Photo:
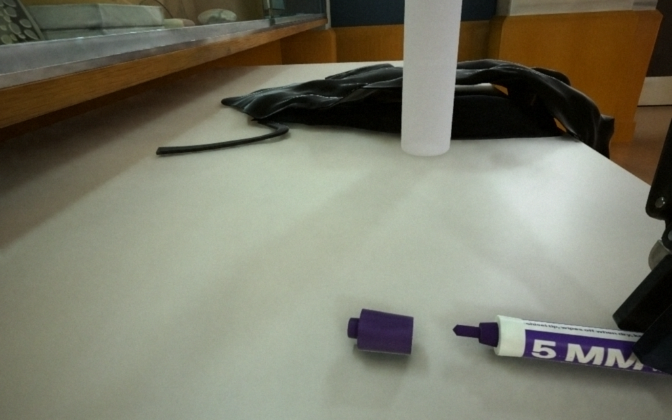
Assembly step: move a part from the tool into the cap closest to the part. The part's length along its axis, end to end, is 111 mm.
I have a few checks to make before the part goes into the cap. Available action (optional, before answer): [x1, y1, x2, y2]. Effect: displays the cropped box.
[390, 270, 540, 420]
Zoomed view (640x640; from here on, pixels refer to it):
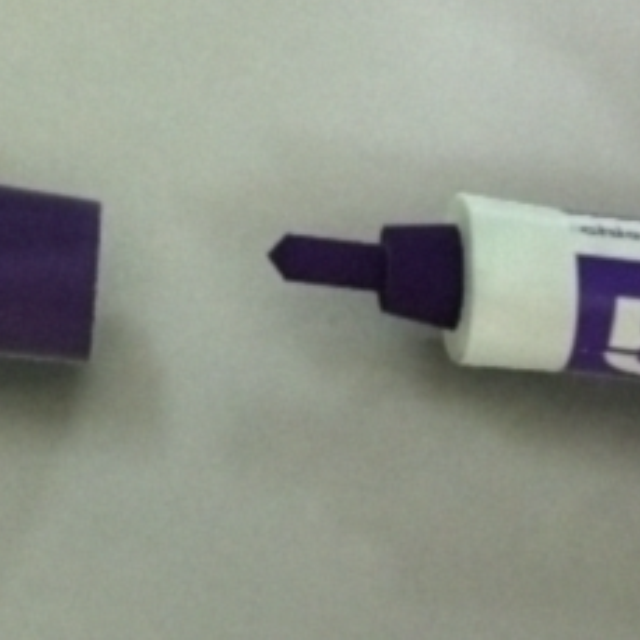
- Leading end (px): [265, 254]
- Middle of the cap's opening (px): [97, 281]
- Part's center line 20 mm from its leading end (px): [463, 278]
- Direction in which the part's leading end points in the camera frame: [-0.98, -0.07, 0.19]
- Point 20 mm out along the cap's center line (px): [293, 307]
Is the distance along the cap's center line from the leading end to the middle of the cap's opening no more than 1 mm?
No
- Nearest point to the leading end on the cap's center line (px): [267, 304]
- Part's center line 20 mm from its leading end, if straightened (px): [464, 279]
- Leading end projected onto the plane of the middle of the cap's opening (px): [100, 233]
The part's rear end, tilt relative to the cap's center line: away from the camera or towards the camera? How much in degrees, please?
0.8 deg away
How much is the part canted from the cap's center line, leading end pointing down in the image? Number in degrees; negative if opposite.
0.4
